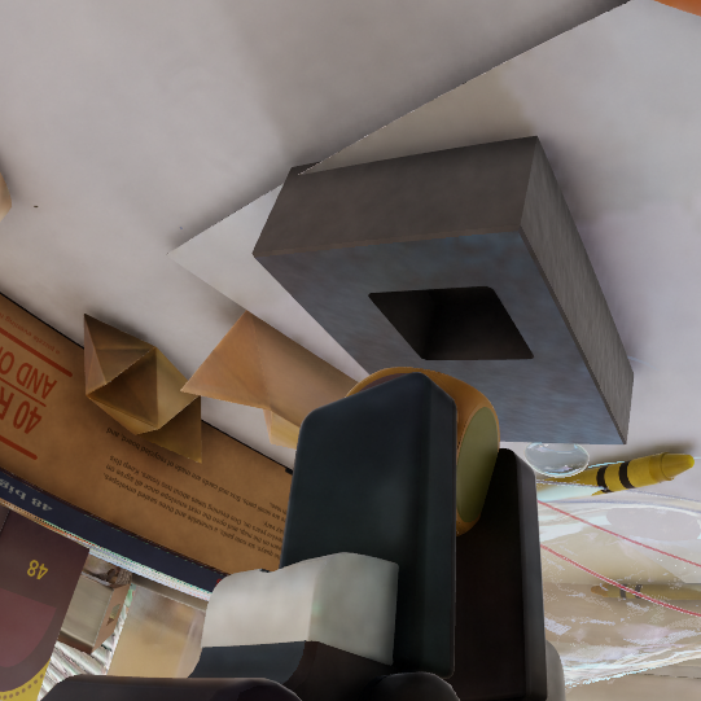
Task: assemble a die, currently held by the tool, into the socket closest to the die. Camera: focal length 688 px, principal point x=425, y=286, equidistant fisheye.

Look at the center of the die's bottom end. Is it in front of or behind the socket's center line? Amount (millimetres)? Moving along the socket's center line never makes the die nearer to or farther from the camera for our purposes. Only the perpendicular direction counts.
0.1 mm behind
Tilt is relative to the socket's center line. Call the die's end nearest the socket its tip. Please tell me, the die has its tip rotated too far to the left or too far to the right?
Too far to the right.
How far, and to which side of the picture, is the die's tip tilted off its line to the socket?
4° to the right
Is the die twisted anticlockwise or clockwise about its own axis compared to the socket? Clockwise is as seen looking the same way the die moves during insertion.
clockwise
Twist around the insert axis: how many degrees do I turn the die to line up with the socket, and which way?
6°, counterclockwise
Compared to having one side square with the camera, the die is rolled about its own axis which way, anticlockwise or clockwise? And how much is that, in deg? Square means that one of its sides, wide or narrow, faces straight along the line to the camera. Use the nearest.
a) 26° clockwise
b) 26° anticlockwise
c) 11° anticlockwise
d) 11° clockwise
b
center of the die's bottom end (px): x=435, y=396
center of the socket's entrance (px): x=453, y=327
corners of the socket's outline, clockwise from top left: x=365, y=293, x=491, y=285, x=536, y=359, x=422, y=360
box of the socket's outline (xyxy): [365, 285, 536, 360]
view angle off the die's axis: 67°
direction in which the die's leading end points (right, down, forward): [0.29, -0.81, 0.52]
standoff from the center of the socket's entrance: 12.3 mm
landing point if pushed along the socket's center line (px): x=452, y=327
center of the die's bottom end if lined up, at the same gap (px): x=435, y=396
